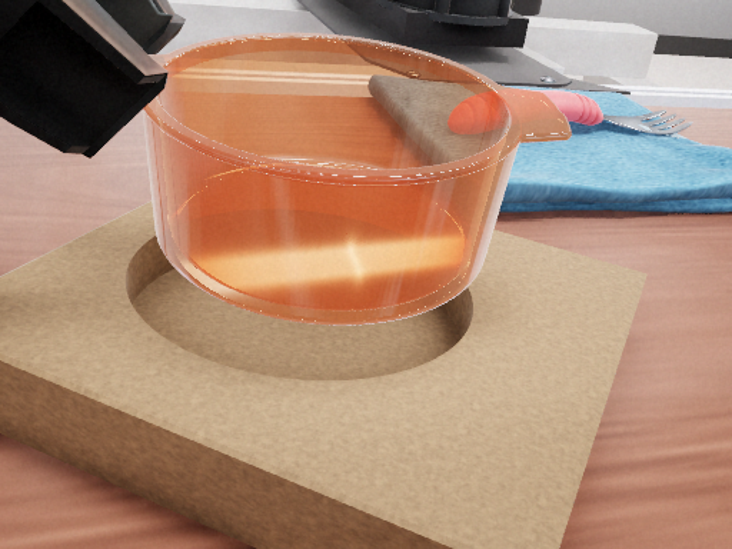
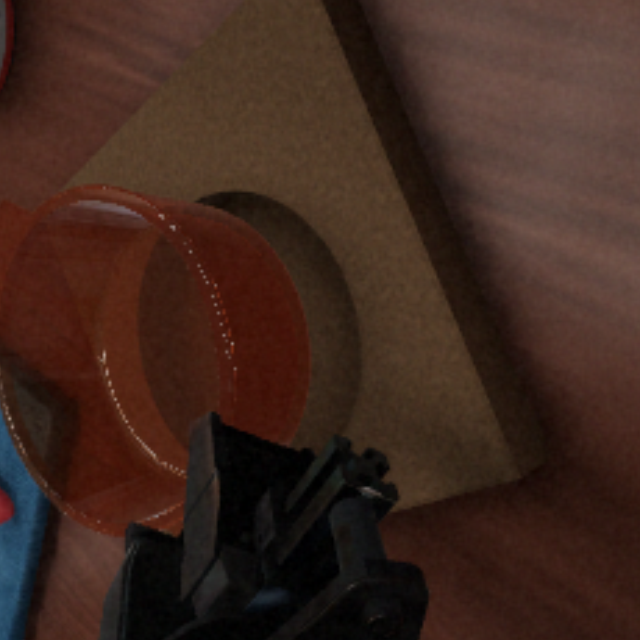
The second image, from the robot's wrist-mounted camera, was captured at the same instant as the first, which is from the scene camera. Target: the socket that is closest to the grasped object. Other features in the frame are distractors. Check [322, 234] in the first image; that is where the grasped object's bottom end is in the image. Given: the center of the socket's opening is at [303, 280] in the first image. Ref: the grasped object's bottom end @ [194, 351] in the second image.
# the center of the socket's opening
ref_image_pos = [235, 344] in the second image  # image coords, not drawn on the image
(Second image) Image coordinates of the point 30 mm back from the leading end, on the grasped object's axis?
[116, 363]
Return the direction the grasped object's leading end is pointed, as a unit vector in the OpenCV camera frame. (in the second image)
[0.60, -0.14, 0.78]
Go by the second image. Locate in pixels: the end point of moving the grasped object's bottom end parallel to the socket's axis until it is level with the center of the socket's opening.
[222, 345]
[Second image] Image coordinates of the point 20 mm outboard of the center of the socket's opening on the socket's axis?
[185, 354]
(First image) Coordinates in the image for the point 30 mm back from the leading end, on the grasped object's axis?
[332, 123]
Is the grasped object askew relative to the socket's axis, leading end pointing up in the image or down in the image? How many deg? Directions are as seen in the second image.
down, 2 deg
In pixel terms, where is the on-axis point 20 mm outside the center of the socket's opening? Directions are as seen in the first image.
[311, 208]
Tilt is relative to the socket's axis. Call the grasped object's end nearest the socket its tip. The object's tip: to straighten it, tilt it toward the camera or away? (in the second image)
Toward, by 5°.
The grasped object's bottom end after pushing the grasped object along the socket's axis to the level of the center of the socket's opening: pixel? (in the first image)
[318, 274]
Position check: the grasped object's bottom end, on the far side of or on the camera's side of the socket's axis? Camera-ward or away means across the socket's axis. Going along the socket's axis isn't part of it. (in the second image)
far side
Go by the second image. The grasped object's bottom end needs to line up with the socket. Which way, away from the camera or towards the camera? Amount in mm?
towards, 5 mm
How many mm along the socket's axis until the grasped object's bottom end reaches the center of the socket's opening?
11 mm
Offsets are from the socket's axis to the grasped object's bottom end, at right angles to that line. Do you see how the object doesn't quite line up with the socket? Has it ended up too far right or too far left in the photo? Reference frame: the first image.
It's ended up too far right.
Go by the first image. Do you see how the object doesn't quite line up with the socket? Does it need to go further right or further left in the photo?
It needs to go further left.
